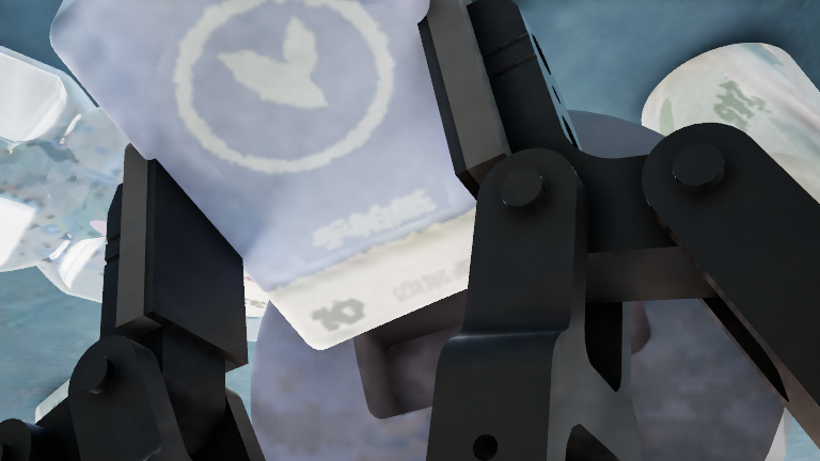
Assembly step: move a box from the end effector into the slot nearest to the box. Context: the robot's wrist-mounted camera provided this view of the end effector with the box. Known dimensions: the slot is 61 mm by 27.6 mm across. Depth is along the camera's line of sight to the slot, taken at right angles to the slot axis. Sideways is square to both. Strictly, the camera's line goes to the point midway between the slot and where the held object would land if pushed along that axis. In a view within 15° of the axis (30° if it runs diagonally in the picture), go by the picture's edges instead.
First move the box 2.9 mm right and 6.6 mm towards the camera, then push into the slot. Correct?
Not yet. Tilt the box's rear end 20 degrees towards the camera, pivoting on its leading end. Then make that move, and slide it straight in.

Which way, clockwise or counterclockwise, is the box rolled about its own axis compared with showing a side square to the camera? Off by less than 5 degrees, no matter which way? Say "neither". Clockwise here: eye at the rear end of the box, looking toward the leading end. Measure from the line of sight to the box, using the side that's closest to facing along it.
Clockwise

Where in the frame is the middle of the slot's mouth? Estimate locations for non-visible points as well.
[490, 327]

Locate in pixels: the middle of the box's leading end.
[433, 273]

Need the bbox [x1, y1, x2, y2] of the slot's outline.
[349, 234, 650, 417]

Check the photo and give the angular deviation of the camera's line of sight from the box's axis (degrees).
55

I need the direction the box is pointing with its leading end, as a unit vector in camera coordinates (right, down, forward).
[0.48, 0.70, 0.52]

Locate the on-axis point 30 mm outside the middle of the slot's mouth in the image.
[440, 256]

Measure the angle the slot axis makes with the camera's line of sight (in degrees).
30

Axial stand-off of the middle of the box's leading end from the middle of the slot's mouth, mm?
17.7 mm

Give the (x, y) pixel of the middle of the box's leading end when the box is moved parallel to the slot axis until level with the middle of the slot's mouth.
[462, 312]

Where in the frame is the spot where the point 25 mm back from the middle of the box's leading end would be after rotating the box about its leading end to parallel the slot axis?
[382, 205]
